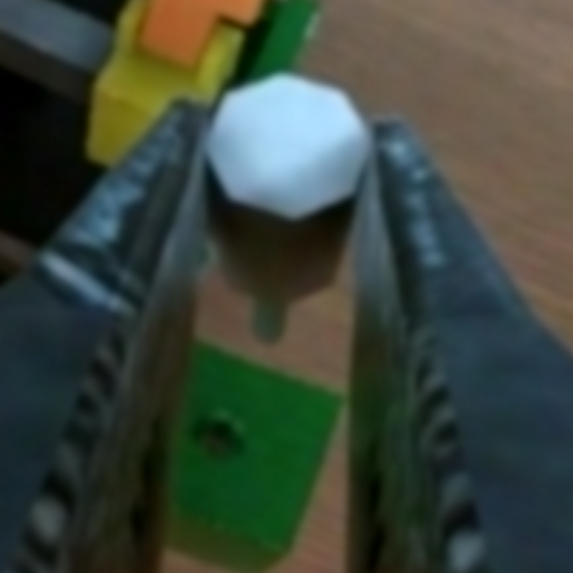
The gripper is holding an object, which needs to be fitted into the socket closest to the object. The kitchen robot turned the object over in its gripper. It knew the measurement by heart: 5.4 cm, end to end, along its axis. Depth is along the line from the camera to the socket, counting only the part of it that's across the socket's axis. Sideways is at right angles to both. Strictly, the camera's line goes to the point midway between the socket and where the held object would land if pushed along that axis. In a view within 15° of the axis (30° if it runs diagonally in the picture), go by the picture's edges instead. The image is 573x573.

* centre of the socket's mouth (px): (219, 435)

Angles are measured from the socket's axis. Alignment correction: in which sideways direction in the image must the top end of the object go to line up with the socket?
Right

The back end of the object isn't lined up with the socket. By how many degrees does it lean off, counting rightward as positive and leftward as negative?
-6°
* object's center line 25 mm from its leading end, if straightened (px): (308, 257)
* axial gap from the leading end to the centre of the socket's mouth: 26.2 mm

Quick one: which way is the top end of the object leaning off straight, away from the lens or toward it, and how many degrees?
Toward the lens, 7°

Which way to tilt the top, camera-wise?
Away from the camera.
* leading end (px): (267, 339)

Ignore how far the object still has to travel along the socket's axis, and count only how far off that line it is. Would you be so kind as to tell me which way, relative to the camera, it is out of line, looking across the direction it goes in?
Away from the camera
